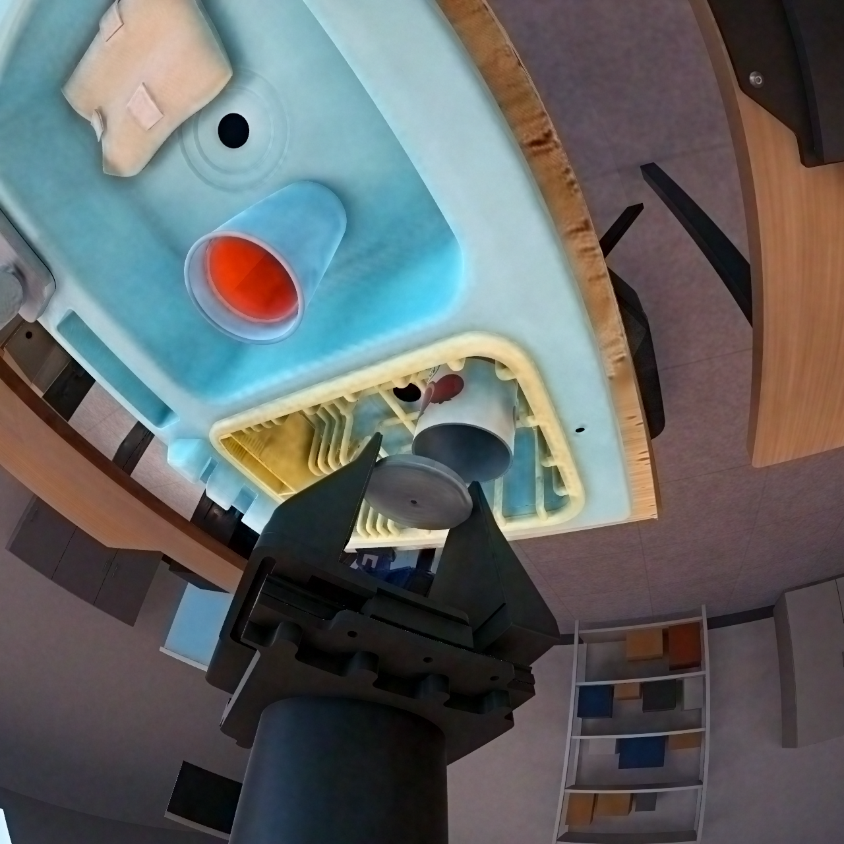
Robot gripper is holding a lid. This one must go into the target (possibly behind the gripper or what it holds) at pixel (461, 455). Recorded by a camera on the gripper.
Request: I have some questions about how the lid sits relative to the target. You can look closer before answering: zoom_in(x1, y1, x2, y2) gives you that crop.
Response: zoom_in(260, 330, 540, 610)
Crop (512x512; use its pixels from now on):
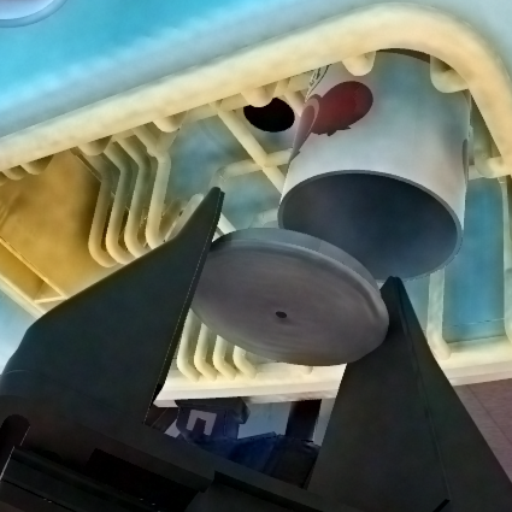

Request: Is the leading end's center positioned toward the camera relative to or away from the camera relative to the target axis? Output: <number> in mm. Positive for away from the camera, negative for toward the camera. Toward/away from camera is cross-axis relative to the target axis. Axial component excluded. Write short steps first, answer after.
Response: Leading end at (290, 286), target at (369, 230)
Gap along the axis ≈ 19.5 mm
Pushed straight in, it lands at (304, 217)
Its miss has a component of 0.8 px toward the camera
Scale that way ≈ 2.51 px/mm
Offset = 0.8 / 2.51 = 0.3 mm
Answer: -0.3

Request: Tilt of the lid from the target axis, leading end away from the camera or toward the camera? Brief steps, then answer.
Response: If it were straight, the lid would be seen about 59° from end-on
It's seen about 57° from end-on
Its rear end leans 59 - 57 = 2° toward the camera, so its leading end points away from the camera
Answer: away

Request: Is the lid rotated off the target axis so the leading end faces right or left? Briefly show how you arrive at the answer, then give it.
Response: Leading end at (290, 286)
10 mm back along its center line: (279, 323)
If it were straight, that would be at (281, 325)
The difference has a component of 2.7 px left
At about 4.64 px/mm, that's 2.7 / 4.64 = 0.6 mm
Its rear end leans asin(0.6 / 10) = 3° that way, so its leading end points right
Answer: right
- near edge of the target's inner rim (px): (382, 173)
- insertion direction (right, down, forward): [0.17, -0.75, 0.64]
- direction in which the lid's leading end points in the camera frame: [0.23, -0.71, 0.66]
